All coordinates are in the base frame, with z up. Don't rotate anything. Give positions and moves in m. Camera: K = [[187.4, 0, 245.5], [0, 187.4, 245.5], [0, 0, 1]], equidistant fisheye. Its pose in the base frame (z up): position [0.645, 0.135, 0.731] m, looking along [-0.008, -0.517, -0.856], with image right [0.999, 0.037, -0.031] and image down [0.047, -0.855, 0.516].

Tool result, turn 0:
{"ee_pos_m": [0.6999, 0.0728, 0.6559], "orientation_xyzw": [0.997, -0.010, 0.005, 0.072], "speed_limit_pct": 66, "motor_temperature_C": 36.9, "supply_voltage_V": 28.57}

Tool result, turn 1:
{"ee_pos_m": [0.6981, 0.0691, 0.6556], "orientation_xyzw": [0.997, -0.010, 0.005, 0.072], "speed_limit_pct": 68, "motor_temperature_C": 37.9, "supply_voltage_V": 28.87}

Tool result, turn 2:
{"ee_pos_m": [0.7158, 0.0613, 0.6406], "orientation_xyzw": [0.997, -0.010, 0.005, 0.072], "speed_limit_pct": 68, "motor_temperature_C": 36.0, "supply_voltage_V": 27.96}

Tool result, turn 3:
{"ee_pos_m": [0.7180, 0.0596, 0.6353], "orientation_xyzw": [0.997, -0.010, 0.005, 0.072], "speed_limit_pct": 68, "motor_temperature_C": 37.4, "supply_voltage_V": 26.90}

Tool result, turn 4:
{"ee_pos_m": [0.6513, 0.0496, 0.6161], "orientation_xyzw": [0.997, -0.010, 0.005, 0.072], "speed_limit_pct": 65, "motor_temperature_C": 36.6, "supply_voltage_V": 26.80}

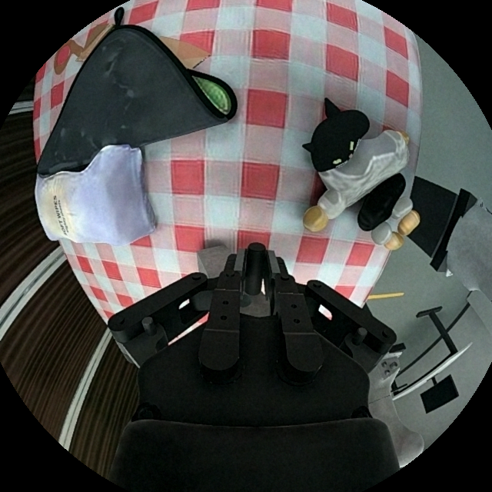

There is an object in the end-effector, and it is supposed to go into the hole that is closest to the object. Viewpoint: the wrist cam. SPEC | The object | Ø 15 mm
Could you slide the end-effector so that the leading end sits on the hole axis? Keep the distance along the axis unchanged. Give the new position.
[0.6434, 0.0497, 0.6191]

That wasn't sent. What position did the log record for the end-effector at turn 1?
[0.6981, 0.0691, 0.6556]

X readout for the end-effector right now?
0.6513 m

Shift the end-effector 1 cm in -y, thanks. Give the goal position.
[0.6513, 0.0396, 0.6161]
